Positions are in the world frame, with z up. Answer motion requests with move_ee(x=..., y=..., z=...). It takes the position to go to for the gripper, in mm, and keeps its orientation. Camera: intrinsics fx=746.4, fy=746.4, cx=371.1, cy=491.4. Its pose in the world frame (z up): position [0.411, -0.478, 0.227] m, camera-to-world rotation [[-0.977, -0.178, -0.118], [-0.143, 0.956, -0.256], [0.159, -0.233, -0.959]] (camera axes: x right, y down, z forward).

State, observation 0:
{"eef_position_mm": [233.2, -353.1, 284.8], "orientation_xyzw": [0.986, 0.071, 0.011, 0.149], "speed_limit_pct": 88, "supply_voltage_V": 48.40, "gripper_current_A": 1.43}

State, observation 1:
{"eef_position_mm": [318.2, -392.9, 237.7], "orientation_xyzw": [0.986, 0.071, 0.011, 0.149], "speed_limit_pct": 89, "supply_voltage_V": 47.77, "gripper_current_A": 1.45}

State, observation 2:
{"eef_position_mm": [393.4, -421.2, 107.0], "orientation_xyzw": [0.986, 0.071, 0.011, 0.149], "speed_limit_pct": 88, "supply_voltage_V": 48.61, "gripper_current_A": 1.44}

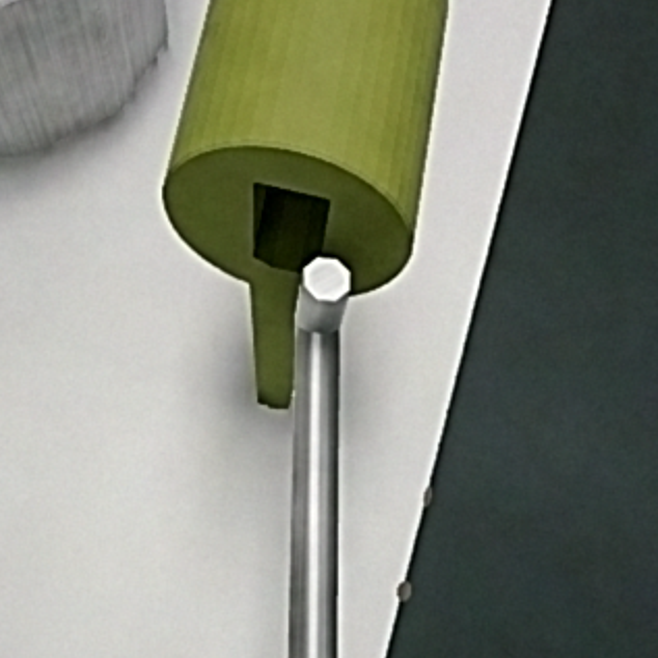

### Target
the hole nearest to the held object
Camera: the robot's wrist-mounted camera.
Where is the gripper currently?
[393.4, -421.2, 107.0]
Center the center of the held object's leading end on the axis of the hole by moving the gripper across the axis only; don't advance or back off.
move_ee(x=399.7, y=-421.2, z=110.4)
